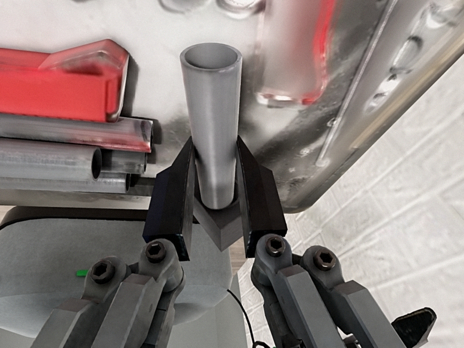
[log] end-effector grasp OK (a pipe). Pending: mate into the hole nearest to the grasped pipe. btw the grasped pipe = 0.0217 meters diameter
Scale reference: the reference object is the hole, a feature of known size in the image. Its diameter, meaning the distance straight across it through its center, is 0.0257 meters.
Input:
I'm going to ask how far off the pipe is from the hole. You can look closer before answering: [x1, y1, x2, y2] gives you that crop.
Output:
[130, 50, 340, 260]
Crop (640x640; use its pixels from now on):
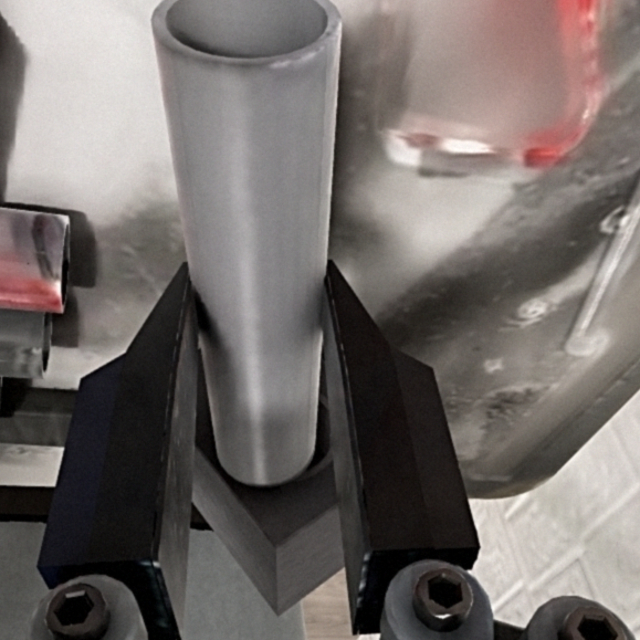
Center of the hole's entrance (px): (280, 429)
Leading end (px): (265, 443)
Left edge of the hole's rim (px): (226, 431)
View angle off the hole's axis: 34.8°
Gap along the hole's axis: 7.8 mm
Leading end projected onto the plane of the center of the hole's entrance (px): (266, 462)
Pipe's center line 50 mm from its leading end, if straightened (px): (258, 274)

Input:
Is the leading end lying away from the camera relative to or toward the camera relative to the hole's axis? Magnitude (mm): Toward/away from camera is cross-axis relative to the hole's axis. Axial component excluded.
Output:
Toward, 9.1 mm

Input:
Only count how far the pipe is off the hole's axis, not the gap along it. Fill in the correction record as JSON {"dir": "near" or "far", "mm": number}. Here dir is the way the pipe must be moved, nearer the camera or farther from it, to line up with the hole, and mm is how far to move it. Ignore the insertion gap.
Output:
{"dir": "far", "mm": 9.1}

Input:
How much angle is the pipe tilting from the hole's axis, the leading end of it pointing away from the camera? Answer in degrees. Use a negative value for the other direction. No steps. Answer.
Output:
+1.3
